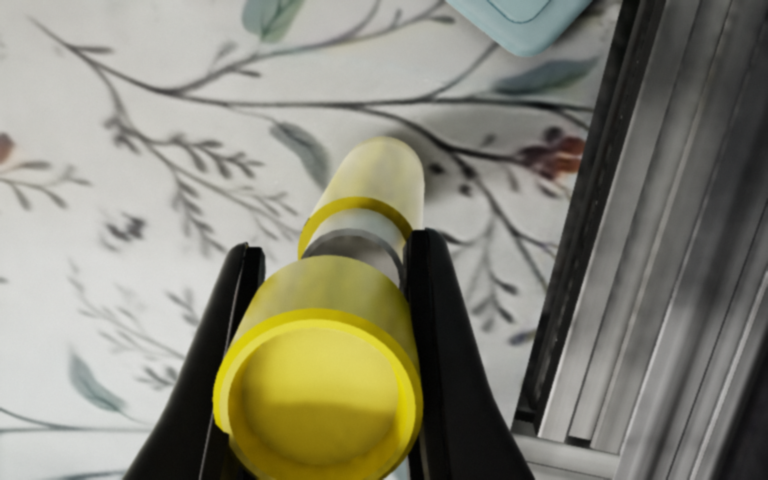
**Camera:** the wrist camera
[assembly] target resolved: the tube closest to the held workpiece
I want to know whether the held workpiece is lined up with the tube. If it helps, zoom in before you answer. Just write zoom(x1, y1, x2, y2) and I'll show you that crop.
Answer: zoom(180, 160, 450, 430)
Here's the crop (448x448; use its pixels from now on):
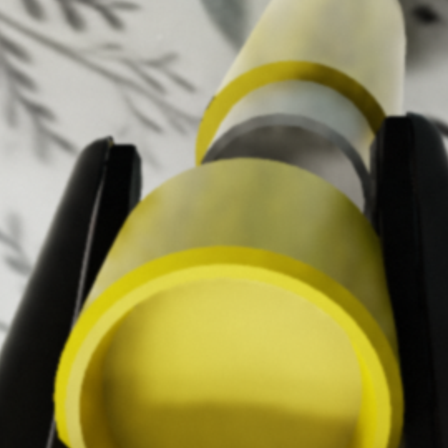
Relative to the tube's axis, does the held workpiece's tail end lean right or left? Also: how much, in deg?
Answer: 3 degrees right
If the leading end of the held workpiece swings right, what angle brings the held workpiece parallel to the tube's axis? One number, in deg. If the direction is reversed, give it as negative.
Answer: 3
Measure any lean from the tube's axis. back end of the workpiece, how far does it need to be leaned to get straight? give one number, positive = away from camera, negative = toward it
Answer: +2°
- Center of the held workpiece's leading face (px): [248, 295]
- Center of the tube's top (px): [282, 203]
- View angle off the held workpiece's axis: 23 degrees
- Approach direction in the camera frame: [0.06, -0.29, 0.96]
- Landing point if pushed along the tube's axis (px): [277, 203]
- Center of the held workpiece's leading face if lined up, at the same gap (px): [253, 295]
